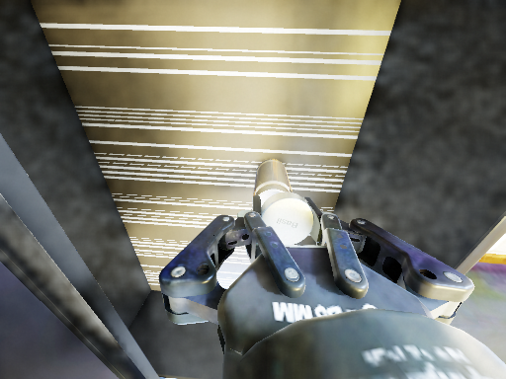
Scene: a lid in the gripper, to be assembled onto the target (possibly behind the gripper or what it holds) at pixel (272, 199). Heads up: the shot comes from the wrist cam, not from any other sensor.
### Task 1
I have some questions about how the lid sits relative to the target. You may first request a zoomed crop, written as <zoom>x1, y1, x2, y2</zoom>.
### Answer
<zoom>210, 150, 310, 250</zoom>
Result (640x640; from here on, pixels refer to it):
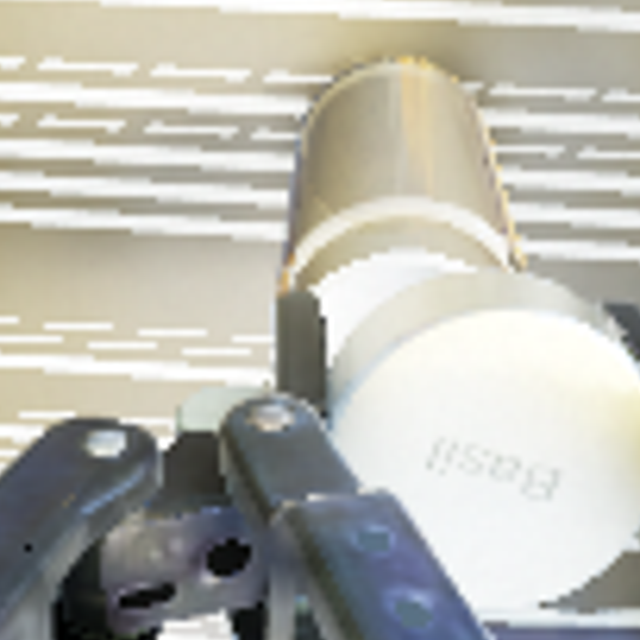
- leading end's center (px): (474, 418)
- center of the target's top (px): (402, 320)
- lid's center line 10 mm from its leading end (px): (487, 454)
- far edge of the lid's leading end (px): (489, 553)
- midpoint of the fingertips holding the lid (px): (449, 346)
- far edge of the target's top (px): (414, 422)
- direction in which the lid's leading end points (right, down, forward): [0.00, -0.33, 0.95]
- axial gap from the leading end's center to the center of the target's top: 34.8 mm
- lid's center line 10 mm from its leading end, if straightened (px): (481, 465)
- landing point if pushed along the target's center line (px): (455, 290)

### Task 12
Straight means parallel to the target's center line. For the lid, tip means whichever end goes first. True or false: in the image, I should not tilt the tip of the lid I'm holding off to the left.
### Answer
True

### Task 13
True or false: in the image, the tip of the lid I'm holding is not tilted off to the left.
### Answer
False

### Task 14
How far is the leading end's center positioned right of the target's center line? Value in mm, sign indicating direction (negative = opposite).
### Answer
+9.3

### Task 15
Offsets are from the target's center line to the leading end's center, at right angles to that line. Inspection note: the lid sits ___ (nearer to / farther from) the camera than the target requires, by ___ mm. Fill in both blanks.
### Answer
Nearer to, 4.8 mm

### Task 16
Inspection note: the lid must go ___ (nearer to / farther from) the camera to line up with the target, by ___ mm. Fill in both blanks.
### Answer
Farther from, 4.8 mm
